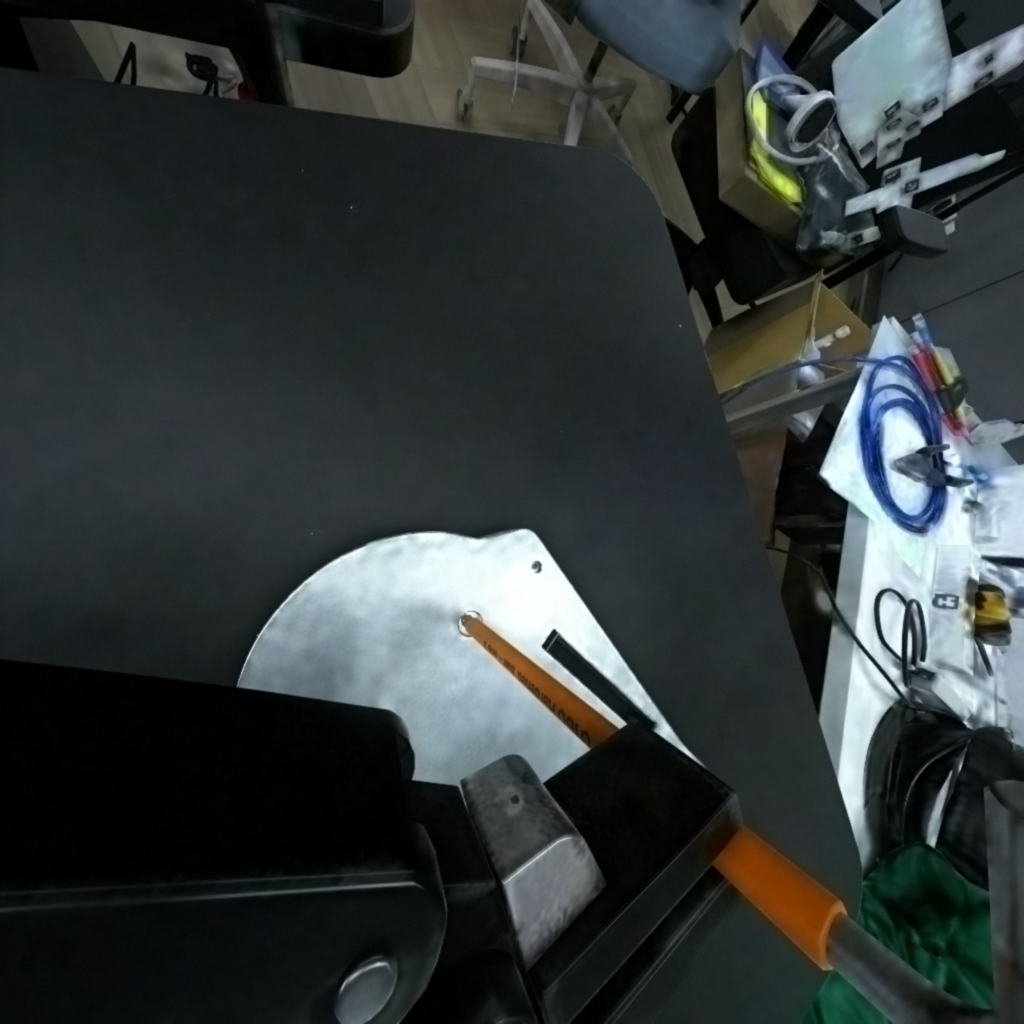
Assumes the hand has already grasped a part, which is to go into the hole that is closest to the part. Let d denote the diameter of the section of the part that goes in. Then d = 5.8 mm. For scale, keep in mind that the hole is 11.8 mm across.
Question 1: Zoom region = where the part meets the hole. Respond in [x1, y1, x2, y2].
[420, 560, 520, 660]
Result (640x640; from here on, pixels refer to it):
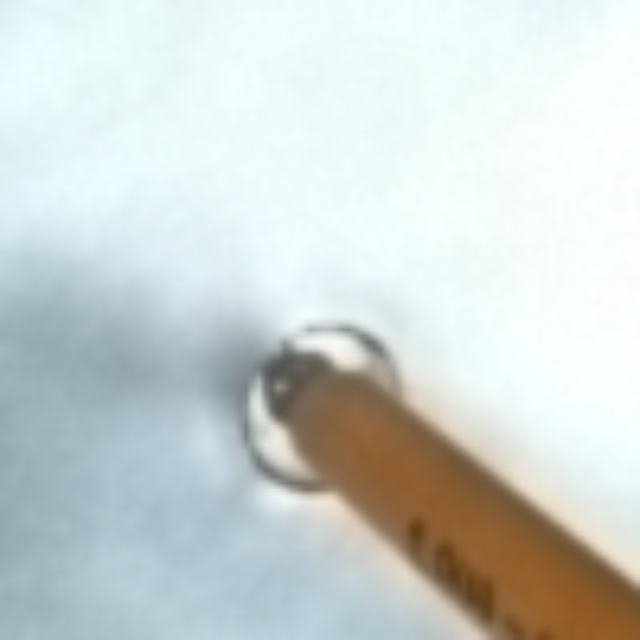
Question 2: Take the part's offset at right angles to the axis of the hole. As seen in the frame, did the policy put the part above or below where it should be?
Above
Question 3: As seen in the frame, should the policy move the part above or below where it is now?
Below
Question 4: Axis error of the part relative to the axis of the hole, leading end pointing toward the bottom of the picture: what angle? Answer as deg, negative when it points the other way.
-5
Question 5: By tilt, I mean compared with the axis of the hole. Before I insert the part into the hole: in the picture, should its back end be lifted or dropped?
Lifted
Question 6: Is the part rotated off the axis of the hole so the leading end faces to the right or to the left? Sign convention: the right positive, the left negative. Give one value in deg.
-5
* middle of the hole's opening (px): [323, 408]
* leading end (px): [286, 376]
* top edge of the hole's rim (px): [324, 331]
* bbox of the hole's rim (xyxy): [249, 331, 395, 485]
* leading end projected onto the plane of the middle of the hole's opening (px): [284, 374]
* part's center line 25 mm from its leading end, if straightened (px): [376, 453]
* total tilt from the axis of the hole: 7°
